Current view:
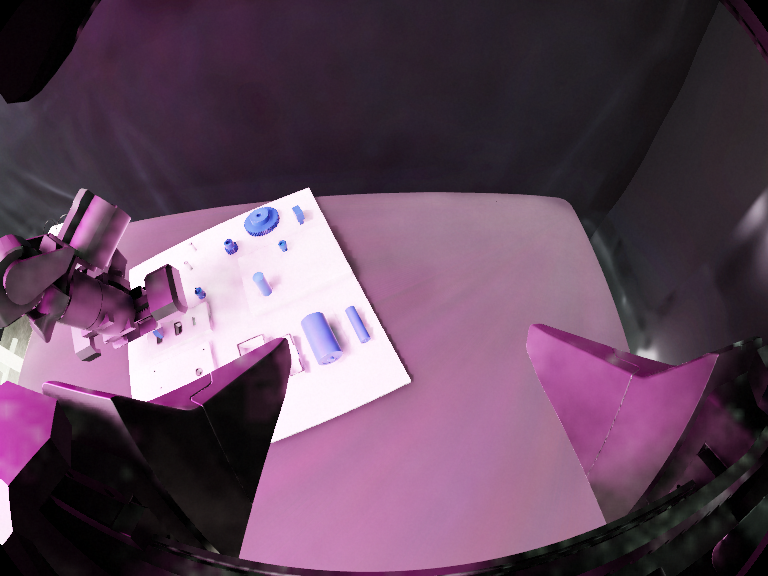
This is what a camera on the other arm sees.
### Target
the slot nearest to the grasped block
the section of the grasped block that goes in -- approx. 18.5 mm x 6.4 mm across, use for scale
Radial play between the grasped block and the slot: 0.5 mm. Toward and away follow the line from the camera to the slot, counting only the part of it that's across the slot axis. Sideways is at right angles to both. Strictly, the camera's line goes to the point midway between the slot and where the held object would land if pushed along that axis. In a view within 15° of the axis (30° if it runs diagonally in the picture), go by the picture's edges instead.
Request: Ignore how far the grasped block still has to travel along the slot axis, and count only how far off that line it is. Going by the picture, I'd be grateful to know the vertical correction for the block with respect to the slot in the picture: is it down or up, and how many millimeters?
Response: Down, 7 mm
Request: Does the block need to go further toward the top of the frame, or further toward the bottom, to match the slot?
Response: Further toward the bottom
